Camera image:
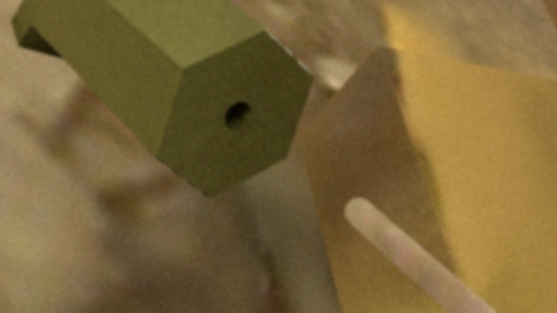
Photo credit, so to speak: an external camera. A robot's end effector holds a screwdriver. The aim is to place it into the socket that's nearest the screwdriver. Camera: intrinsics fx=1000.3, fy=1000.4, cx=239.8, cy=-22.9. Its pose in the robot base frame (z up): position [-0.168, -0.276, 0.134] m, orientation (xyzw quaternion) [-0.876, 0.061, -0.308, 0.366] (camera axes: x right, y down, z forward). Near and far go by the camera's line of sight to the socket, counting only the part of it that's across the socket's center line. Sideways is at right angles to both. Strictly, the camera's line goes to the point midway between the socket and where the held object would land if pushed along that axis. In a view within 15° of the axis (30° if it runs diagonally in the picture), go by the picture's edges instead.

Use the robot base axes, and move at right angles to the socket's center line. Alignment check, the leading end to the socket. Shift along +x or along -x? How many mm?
5.9 mm -x

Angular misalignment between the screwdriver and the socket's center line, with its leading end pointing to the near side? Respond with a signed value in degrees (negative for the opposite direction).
5

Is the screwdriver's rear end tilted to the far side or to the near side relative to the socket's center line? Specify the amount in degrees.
5° to the far side

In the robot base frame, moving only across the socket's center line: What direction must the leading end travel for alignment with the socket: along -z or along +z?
+z

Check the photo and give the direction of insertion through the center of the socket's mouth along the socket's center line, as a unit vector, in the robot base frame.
[0.00, 0.90, -0.45]

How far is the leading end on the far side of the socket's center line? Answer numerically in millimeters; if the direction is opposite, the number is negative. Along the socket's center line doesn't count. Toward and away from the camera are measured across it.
6.2

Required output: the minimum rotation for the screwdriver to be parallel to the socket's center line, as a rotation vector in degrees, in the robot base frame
[-3, -2, -3]
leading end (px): (349,204)
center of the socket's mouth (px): (238,115)
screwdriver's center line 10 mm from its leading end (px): (397,246)
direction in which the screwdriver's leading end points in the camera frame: [-0.56, -0.40, 0.73]
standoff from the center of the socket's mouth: 22.3 mm
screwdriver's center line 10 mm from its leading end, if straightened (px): (395,243)
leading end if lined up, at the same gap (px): (322,190)
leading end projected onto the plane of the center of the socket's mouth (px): (264,129)
